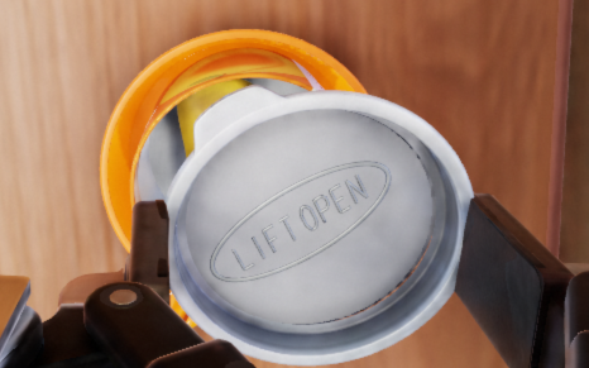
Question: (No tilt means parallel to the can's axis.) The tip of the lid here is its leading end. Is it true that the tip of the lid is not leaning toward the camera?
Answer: No
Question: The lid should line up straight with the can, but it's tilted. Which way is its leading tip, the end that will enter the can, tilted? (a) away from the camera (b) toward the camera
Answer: b
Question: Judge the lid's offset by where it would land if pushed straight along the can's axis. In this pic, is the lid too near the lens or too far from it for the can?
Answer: Too near
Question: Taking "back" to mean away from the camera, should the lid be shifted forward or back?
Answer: back
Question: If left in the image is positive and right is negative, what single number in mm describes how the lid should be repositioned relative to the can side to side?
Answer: +11.9 mm
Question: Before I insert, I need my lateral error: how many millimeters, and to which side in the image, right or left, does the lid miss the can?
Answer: 11.9 mm, right
